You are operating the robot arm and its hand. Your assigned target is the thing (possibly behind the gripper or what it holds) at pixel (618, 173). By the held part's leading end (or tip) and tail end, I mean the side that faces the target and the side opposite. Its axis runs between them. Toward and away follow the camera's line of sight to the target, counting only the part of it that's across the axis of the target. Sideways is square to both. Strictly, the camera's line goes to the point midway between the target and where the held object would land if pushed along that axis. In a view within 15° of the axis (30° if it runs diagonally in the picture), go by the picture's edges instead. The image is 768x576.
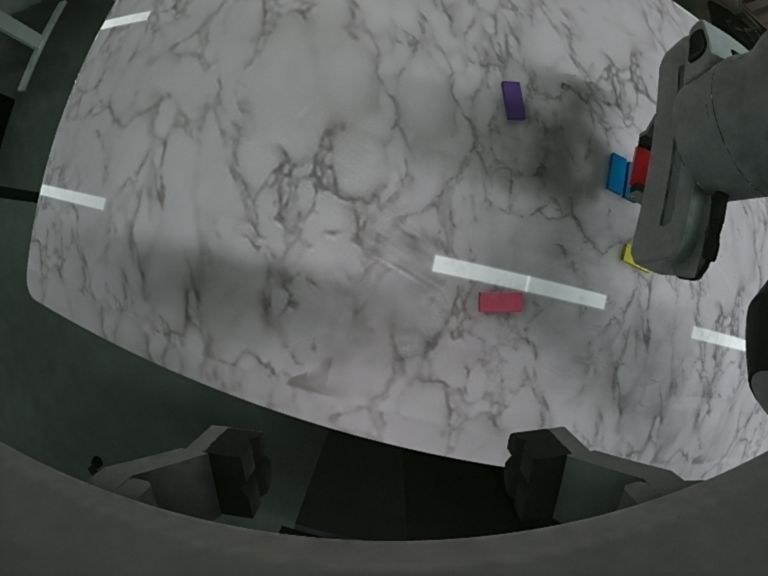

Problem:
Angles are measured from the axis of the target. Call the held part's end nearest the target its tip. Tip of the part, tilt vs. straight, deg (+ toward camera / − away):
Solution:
-14.2°

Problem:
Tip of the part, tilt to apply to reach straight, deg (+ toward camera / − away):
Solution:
14.2°

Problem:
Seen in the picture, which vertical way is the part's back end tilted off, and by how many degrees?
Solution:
Up, 5.2°

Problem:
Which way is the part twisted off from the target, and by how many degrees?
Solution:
Clockwise, 3.2°

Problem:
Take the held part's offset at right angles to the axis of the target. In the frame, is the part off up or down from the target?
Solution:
down

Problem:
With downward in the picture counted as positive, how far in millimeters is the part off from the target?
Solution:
+4 mm
